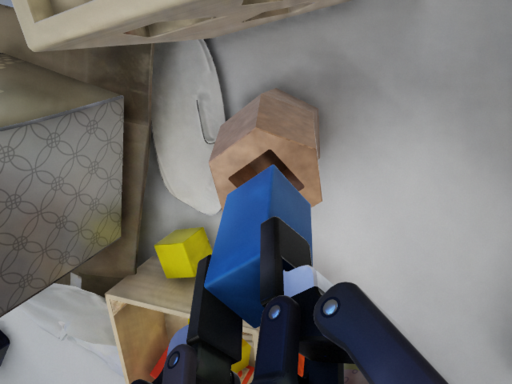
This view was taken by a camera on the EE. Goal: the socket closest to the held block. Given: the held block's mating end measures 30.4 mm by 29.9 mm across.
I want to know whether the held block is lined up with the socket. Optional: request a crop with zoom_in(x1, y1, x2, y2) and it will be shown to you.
zoom_in(180, 90, 350, 260)
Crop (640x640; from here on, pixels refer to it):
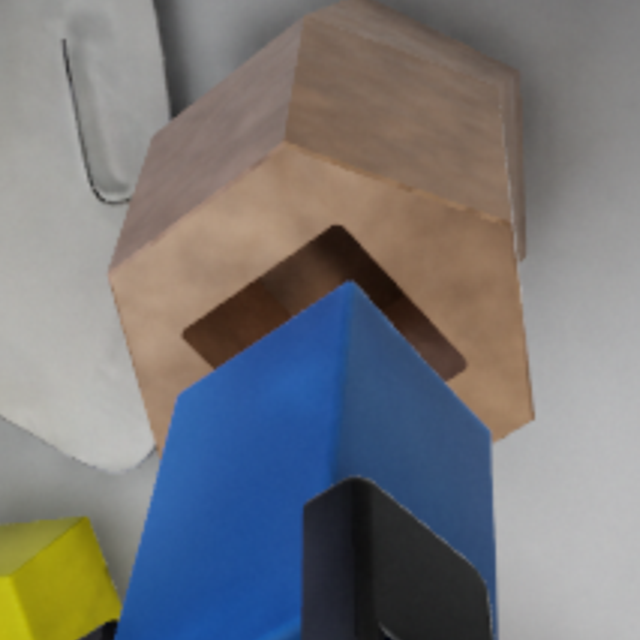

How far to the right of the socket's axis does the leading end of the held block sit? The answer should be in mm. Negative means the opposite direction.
2.1

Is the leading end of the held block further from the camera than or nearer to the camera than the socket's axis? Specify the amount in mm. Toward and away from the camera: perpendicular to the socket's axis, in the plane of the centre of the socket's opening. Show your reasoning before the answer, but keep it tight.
Leading end at [334, 413], socket at [324, 350]
Gap along the axis ≈ 28.5 mm
Pushed straight in, it lands at [343, 300]
Its miss has a component of 51.3 px nearer to the camera
Scale that way ≈ 5.79 px/mm
Offset = 51.3 / 5.79 = 8.9 mm
Answer: 8.9 mm nearer
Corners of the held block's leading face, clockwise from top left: [173, 394], [351, 275], [496, 433], [320, 536]
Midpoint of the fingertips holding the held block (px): [278, 608]
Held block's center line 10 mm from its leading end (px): [330, 461]
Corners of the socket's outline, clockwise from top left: [178, 333], [338, 219], [472, 366], [313, 467]
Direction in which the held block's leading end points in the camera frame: [0.08, -0.57, 0.82]
